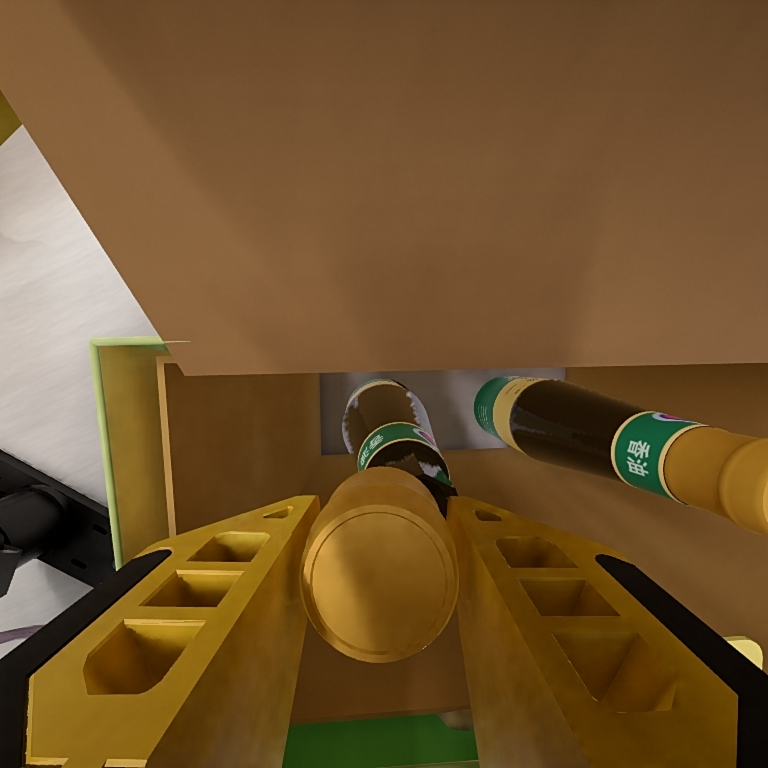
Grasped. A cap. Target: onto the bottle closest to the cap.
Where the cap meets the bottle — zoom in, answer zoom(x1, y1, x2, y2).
zoom(270, 370, 590, 690)
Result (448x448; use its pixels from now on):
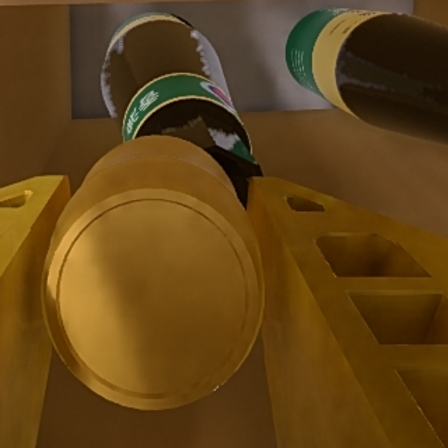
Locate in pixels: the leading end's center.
(157, 216)
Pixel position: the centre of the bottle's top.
(210, 209)
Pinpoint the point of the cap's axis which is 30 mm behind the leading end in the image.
(152, 284)
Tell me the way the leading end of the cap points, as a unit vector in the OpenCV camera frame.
[0.02, 0.07, 1.00]
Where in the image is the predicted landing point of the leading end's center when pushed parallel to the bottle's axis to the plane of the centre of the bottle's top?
(156, 208)
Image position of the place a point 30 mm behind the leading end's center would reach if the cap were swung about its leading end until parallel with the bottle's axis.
(170, 311)
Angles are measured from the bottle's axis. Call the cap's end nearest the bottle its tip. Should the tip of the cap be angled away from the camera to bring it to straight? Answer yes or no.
no
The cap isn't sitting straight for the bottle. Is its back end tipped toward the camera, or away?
Toward
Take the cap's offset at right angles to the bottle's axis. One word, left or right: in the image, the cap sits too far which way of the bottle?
left
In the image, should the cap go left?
No
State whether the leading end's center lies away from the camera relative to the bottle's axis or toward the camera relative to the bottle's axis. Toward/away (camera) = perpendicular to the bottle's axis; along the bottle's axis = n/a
Toward
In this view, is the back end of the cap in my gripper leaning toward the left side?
Yes
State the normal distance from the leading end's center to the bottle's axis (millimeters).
12 mm
